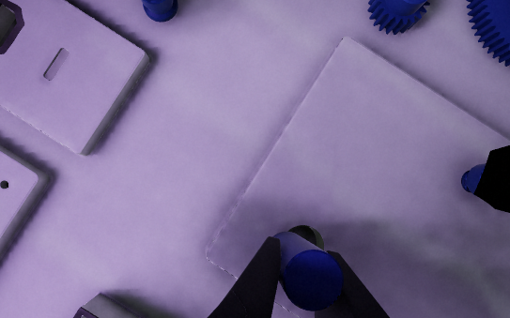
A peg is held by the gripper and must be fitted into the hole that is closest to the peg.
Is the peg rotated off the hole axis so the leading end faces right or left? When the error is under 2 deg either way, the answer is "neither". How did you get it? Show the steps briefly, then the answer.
Leading end at [286, 251]
30 mm back along its center line: [300, 266]
If it were straight, that would be at [299, 266]
The difference has a component of 0.9 px right
At about 3.21 px/mm, that's 0.9 / 3.21 = 0.3 mm
Its back end leans asin(0.3 / 30) = 1° that way, so its leading end points left
Final answer: neither
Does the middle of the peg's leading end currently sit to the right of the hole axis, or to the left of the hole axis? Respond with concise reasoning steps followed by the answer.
Leading end at [286, 251], hole at [302, 246]
Gap along the axis ≈ 1.6 mm
Pushed straight in, it lands at [285, 251]
Its miss has a component of 17.2 px left
Scale that way ≈ 2.53 px/mm
Offset = 17.2 / 2.53 = 6.8 mm
Final answer: Left
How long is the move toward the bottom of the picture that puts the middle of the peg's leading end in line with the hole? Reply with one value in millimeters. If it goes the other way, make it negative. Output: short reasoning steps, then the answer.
Leading end at [286, 251], hole at [302, 246]
Gap along the axis ≈ 1.6 mm
Pushed straight in, it lands at [285, 251]
Its miss has a component of 4.4 px toward the bottom of the picture
Scale that way ≈ 2.55 px/mm
Offset = 4.4 / 2.55 = 1.7 mm
Final answer: -1.7
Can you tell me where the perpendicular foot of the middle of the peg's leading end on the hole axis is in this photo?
[303, 247]
